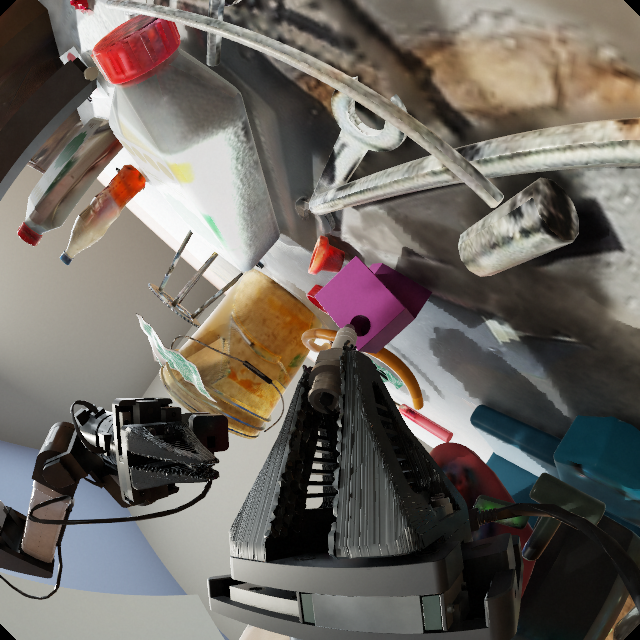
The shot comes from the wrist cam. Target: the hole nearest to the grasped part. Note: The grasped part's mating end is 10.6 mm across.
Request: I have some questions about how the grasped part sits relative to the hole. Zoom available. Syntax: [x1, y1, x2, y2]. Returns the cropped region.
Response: [300, 260, 410, 370]
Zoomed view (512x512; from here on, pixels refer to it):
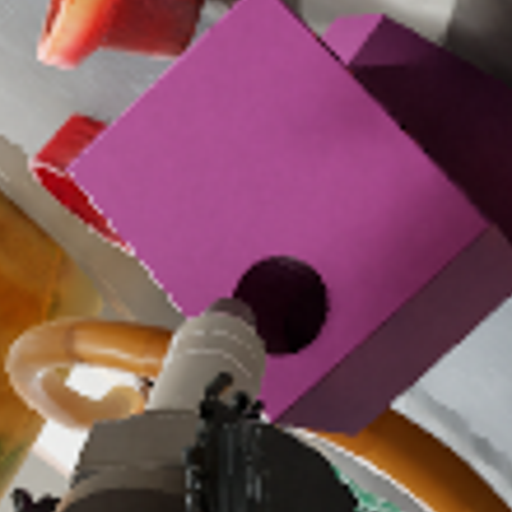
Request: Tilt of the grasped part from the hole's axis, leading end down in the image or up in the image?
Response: up
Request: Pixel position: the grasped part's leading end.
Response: (230, 318)
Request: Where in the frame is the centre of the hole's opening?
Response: (279, 305)
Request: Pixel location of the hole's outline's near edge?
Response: (325, 323)
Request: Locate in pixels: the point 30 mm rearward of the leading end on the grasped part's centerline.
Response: (182, 468)
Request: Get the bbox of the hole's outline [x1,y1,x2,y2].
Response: [231, 255, 328, 356]
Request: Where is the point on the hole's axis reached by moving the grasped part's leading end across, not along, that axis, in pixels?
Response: (251, 294)
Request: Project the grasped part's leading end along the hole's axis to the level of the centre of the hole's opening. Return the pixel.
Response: (259, 328)
